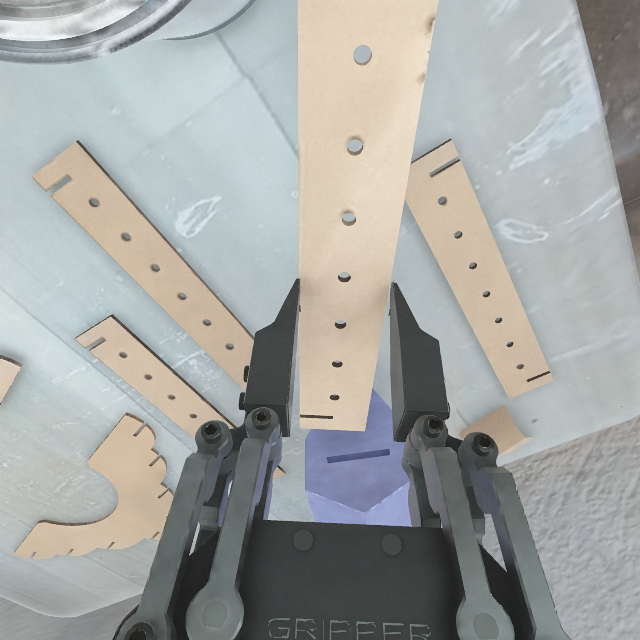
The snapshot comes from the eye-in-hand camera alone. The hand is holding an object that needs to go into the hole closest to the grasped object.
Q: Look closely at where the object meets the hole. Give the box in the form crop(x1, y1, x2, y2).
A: crop(180, 230, 460, 510)
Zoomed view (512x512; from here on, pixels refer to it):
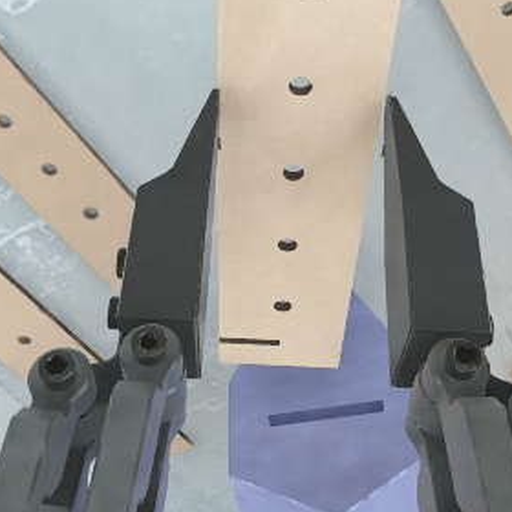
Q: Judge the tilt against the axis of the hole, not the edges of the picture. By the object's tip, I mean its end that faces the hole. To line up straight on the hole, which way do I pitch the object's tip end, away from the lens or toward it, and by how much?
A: Toward the lens, 9.1°
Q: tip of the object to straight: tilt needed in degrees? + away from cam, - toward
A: -9.1°
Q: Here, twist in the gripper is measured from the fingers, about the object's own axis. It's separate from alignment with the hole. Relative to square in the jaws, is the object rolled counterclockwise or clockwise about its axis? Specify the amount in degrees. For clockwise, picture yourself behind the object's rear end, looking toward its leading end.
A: 0.2° clockwise
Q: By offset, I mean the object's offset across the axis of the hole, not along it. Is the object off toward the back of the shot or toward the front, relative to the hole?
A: Toward the back
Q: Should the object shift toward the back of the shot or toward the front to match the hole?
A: Toward the front
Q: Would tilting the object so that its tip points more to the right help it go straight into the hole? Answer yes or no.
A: yes
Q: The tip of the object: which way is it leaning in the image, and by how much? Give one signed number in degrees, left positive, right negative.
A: 10.6°
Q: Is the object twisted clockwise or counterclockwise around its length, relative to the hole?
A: clockwise
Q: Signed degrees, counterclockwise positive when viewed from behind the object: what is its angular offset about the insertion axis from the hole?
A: -4.1
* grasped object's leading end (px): (278, 360)
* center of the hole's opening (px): (325, 413)
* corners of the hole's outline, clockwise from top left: (267, 415), (382, 399), (384, 411), (268, 427)
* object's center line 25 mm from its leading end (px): (283, 307)
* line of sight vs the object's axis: 33.8°
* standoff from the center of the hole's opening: 25.0 mm
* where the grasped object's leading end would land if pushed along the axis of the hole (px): (291, 414)
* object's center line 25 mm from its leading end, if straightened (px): (264, 299)
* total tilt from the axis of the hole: 13.9°
